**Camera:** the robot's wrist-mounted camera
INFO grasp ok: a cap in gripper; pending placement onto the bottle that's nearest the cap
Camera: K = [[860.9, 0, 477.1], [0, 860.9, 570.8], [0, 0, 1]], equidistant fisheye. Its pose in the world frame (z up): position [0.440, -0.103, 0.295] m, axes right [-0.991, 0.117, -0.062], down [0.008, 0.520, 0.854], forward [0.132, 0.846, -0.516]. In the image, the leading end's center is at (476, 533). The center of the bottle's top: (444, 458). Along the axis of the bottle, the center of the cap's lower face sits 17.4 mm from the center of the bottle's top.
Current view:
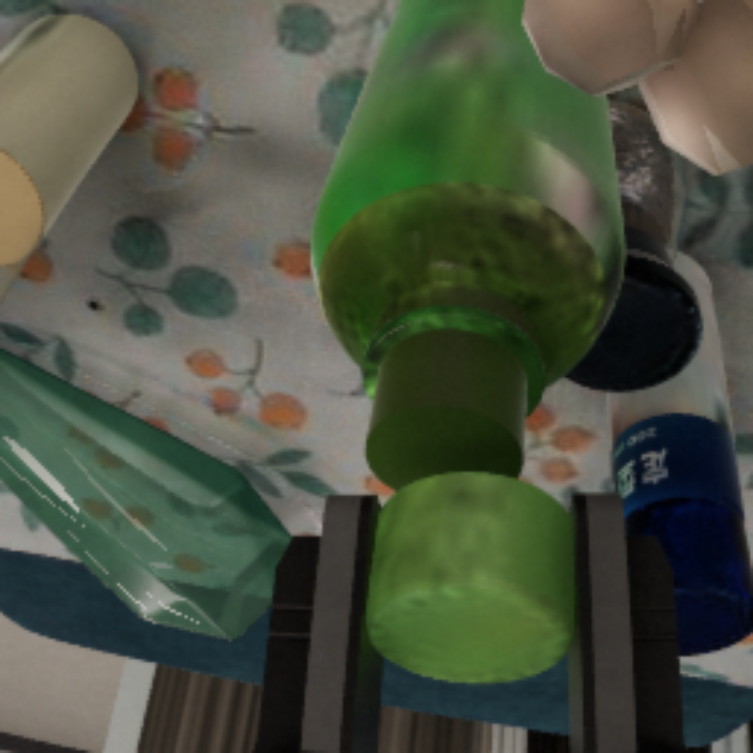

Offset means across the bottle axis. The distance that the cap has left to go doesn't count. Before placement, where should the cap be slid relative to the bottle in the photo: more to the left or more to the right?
It should be slid more to the left.

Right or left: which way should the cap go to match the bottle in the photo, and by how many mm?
Left, 6.0 mm

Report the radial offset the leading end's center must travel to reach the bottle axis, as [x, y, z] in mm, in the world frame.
[6.9, 3.8, 0.0]

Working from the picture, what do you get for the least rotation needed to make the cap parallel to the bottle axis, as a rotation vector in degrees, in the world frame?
[-1, 0, 0]

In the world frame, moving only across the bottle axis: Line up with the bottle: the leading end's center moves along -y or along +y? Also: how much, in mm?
3.8 mm +y

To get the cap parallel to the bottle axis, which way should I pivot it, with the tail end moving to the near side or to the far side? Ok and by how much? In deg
1.3° to the far side

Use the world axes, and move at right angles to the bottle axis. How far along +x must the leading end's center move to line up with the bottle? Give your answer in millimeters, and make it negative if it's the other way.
6.9

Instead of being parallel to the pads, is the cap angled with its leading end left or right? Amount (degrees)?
2.3° right

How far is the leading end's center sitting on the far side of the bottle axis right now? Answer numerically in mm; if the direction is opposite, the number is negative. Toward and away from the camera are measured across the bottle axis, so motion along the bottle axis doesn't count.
-5.0

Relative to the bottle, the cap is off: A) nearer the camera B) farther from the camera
A
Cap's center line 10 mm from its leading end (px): (471, 592)
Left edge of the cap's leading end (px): (377, 524)
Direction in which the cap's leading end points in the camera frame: [0.06, -0.84, 0.54]
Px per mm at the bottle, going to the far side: 3.8
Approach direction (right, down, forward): [0.06, -0.85, 0.52]
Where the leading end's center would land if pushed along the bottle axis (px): (483, 442)
